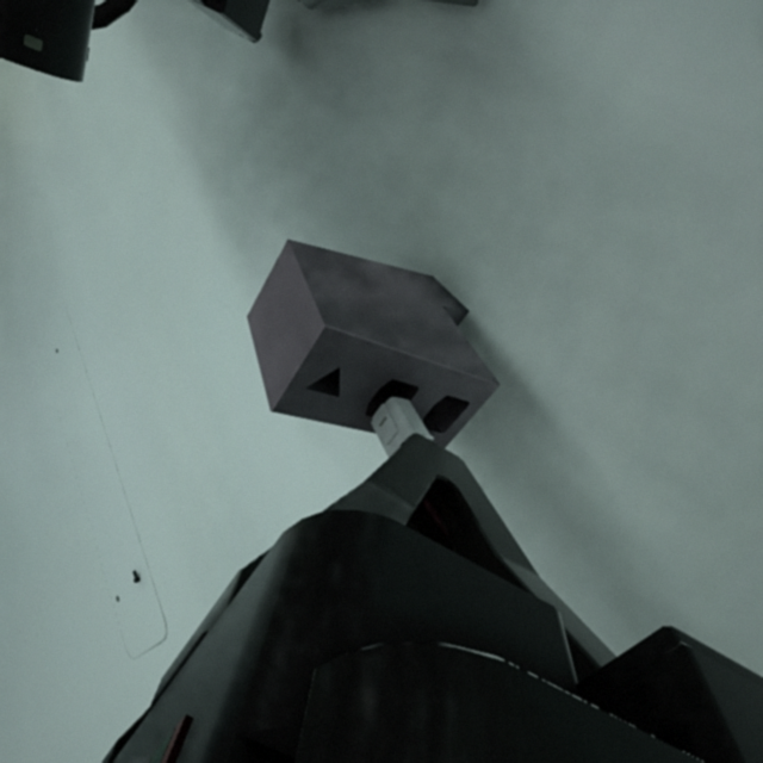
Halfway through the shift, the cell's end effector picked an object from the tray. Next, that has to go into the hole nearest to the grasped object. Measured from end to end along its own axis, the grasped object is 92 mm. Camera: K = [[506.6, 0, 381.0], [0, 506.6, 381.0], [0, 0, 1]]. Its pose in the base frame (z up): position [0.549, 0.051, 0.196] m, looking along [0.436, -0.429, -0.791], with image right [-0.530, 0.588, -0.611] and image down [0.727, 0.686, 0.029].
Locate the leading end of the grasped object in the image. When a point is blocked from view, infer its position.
(389, 412)
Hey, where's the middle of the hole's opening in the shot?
(390, 400)
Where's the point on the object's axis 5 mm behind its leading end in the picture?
(396, 425)
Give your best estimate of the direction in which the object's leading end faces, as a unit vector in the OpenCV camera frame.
[-0.38, -0.66, 0.65]
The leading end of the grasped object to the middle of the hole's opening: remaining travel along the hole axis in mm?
2.2 mm
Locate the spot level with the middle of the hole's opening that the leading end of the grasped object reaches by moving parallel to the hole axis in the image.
(386, 406)
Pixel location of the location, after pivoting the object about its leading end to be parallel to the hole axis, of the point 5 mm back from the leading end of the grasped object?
(395, 425)
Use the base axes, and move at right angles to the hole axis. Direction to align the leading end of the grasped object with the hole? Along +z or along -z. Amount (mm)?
0.0 mm
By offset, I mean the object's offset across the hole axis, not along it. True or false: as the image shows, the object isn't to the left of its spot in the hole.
False
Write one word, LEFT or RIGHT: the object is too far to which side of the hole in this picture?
LEFT
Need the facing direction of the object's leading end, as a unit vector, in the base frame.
[0.01, -0.95, -0.30]
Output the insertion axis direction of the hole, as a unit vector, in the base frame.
[0.00, -0.93, -0.37]
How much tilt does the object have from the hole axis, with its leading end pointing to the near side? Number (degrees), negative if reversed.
3
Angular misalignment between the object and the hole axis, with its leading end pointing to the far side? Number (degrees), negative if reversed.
-3
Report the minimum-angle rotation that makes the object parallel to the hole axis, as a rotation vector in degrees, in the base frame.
[4, 0, 0]
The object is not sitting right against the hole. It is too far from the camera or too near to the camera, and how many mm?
Too far from the camera, by 1.3 mm.
